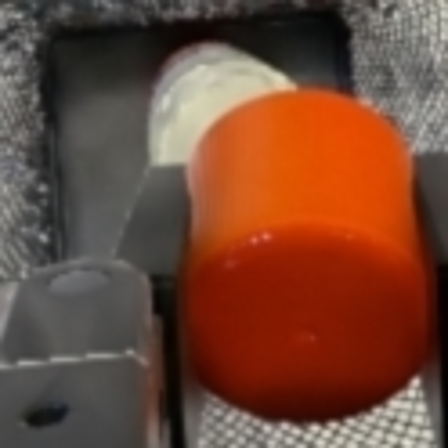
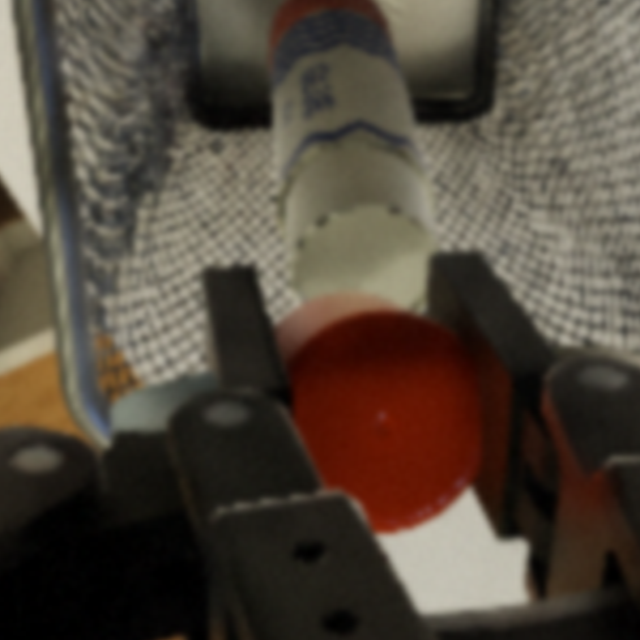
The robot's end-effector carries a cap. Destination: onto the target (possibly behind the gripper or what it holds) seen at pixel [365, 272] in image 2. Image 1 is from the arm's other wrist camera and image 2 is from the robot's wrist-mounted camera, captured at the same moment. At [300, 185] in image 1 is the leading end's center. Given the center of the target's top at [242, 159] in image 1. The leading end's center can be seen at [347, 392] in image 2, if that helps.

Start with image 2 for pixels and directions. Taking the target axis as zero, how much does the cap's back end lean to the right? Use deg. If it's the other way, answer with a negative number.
+10
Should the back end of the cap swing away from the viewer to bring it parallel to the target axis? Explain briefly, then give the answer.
Leading end at [347, 392]
20 mm back along its center line: [376, 419]
If it were straight, that would be at [355, 491]
The difference has a component of 56.4 px toward the viewer
At about 6.39 px/mm, that's 56.4 / 6.39 = 8.8 mm
Its back end leans asin(8.8 / 20) = 26° that way, so its leading end points away from the viewer
Answer: Yes
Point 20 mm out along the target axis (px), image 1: [254, 180]
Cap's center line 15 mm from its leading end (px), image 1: [303, 271]
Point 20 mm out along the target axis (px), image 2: [375, 347]
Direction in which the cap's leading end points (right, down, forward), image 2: [-0.01, 0.04, 1.00]
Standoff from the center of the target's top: 29.6 mm
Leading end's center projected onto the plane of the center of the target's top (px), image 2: [336, 275]
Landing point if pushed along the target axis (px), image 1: [273, 152]
